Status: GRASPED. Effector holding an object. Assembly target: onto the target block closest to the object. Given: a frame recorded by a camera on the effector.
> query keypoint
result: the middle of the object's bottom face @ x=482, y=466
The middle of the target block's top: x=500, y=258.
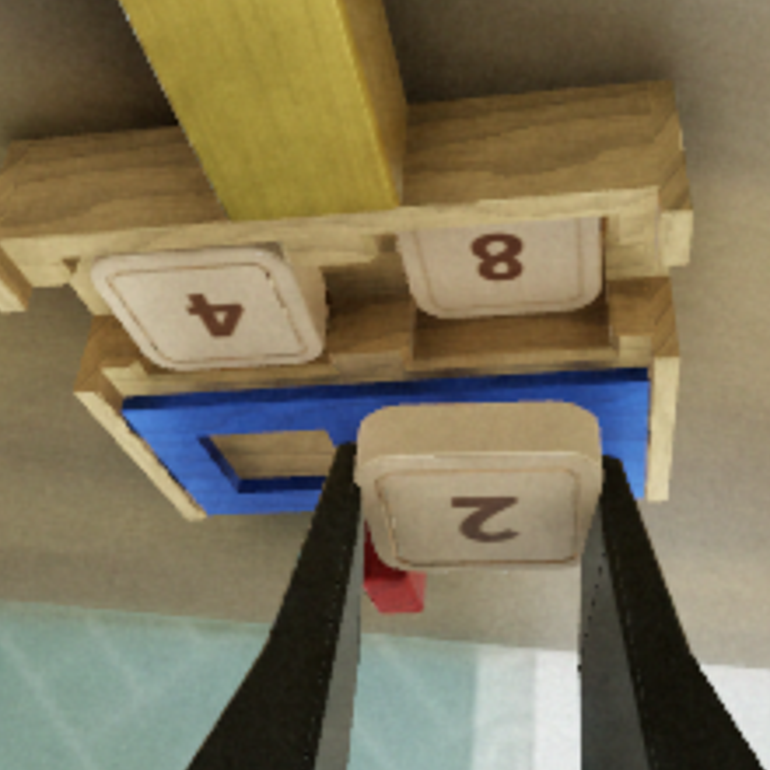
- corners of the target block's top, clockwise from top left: x=381, y=199, x=599, y=181, x=603, y=310, x=418, y=322

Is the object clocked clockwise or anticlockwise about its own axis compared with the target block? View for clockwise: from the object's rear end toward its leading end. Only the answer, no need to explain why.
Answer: clockwise

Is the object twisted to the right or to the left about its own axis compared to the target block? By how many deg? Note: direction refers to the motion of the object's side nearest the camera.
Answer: right, 3.8 degrees

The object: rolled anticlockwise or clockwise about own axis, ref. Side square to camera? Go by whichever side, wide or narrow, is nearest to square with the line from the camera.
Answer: anticlockwise
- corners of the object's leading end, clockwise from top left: x=352, y=403, x=600, y=397, x=592, y=520, x=384, y=523

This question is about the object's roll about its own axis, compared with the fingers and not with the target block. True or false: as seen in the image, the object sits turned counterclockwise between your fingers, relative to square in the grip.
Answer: True

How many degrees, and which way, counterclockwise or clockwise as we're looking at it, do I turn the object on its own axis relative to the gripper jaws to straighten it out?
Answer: 6.7 degrees clockwise
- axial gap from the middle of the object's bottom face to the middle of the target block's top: 32 mm
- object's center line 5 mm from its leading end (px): x=482, y=502

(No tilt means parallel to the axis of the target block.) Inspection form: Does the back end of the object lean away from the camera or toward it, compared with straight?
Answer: The back end leans 5.3° toward the camera.

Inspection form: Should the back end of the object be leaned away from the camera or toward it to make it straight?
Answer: The back end should be leaned 5.3° away from the camera.

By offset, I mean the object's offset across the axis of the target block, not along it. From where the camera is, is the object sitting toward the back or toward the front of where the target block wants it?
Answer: back

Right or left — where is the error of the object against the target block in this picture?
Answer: Left

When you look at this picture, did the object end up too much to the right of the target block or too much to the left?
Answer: left
